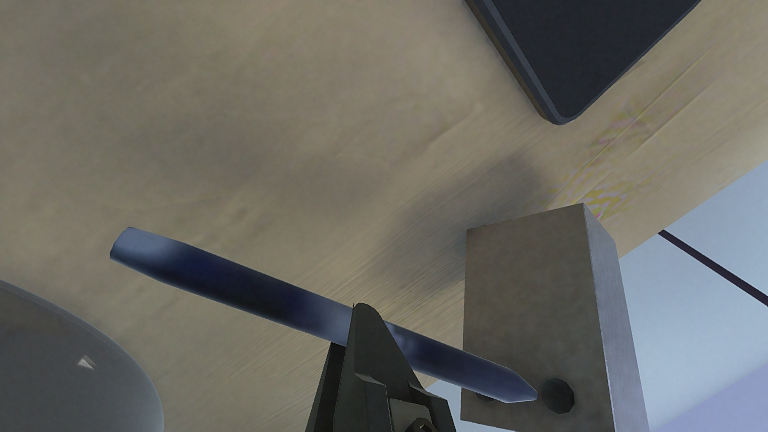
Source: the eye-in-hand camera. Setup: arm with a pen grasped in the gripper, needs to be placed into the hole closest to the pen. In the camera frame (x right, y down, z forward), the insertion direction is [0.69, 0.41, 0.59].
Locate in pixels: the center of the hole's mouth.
(557,395)
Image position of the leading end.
(534,395)
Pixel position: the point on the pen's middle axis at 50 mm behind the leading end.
(418,352)
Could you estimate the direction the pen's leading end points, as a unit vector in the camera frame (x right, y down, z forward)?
[0.86, 0.42, 0.28]
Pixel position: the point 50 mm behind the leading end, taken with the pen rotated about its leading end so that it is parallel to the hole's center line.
(455,377)
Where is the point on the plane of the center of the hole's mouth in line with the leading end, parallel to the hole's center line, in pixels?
(552,399)
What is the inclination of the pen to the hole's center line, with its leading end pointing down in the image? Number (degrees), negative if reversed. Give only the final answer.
+5
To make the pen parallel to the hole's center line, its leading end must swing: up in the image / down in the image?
up
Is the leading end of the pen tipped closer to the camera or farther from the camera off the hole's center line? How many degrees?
closer, 19°
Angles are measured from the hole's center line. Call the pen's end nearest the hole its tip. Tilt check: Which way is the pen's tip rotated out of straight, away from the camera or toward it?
The tip is rotated 19° toward the camera.
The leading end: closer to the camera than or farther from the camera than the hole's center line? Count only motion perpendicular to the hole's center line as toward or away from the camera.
farther
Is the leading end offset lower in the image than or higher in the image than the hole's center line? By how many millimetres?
lower, 2 mm
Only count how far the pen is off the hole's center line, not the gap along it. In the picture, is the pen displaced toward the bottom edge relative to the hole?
Yes
